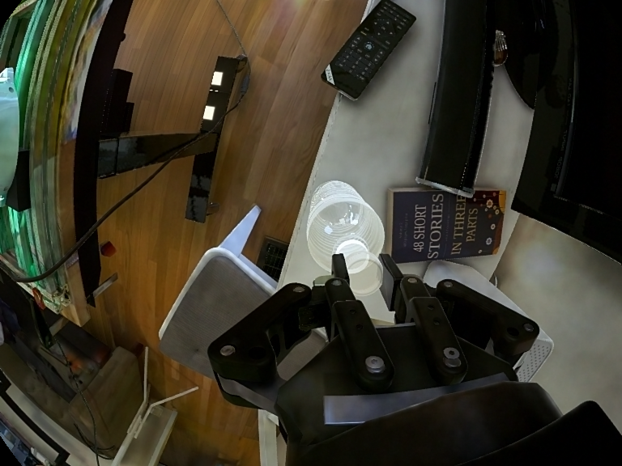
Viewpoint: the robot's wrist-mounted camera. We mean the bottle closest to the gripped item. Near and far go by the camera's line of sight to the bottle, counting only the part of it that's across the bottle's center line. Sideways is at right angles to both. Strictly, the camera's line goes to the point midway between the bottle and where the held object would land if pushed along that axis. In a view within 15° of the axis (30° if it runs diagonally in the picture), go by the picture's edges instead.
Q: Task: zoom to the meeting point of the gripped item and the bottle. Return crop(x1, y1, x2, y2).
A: crop(310, 210, 410, 310)
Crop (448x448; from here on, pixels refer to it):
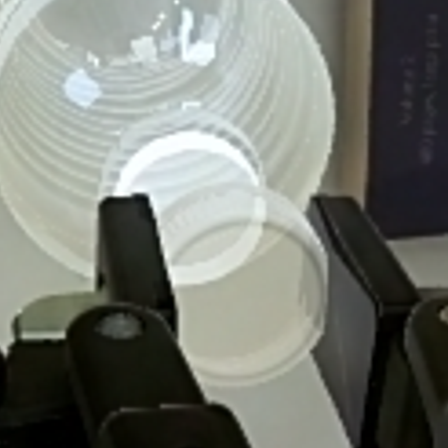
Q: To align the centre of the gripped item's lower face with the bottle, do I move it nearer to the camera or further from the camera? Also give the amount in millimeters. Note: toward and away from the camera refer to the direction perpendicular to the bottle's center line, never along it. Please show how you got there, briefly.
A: Leading end at (227, 273), bottle at (191, 218)
Gap along the axis ≈ 3.4 mm
Pushed straight on, it lands at (223, 263)
Its miss has a component of 52.6 px further from the camera
Scale that way ≈ 6.09 px/mm
Offset = 52.6 / 6.09 = 8.6 mm
So: nearer, 8.6 mm
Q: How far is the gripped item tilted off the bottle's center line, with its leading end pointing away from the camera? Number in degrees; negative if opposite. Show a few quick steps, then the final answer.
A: Leading end at (227, 273)
10 mm back along its center line: (239, 299)
If it were straight, that would be at (238, 305)
The difference has a component of 5.8 px nearer to the camera
At about 6.28 px/mm, that's 5.8 / 6.28 = 0.9 mm
Its rear end leans asin(0.9 / 10) = 5° that way, so its leading end points further from the camera
So: 5
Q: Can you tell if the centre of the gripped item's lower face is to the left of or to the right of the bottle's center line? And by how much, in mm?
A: right, 2.5 mm
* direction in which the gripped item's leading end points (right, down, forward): [0.01, -0.21, 0.98]
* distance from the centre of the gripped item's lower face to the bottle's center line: 9.0 mm
